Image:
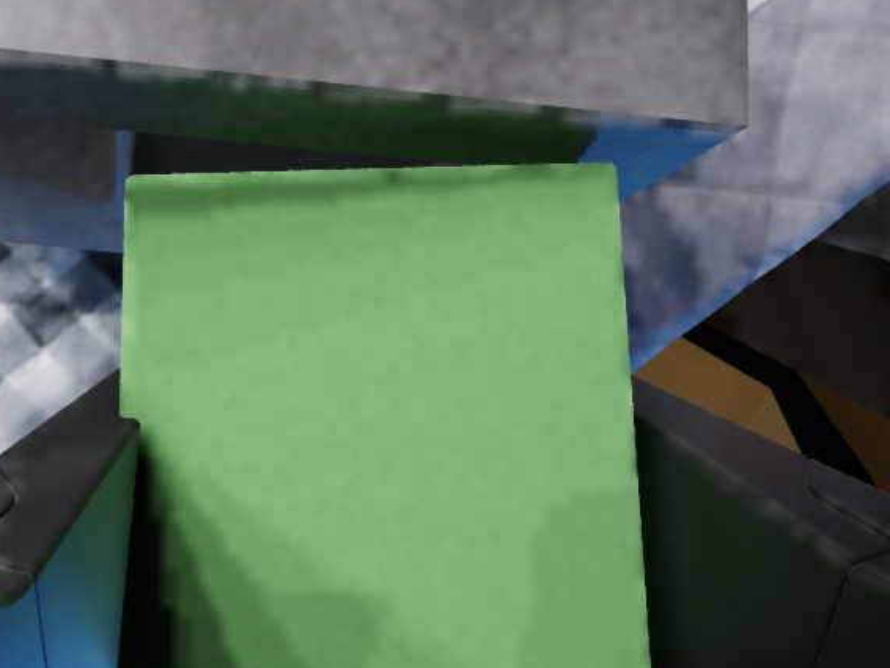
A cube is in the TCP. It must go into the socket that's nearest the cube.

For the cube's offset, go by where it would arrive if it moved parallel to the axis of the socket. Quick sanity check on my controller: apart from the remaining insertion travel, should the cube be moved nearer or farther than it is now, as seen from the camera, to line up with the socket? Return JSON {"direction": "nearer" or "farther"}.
{"direction": "farther"}
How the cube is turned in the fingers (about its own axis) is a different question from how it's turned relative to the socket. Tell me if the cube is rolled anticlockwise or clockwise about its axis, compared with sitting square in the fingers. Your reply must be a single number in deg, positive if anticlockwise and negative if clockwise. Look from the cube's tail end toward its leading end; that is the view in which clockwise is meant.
+6
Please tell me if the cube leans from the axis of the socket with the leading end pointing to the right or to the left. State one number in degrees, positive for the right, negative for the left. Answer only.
-5
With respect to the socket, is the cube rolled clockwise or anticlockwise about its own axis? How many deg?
anticlockwise, 8 degrees
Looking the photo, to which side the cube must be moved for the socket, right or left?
Left
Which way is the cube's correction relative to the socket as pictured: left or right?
Left
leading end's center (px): [362, 226]
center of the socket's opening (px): [289, 207]
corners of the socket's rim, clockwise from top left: [74, 125], [532, 171], [427, 260], [124, 232]
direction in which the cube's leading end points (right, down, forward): [-0.01, -0.99, 0.16]
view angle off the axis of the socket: 75 degrees
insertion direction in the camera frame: [0.08, -0.98, 0.16]
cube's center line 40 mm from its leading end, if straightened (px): [341, 546]
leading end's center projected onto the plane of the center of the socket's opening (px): [365, 193]
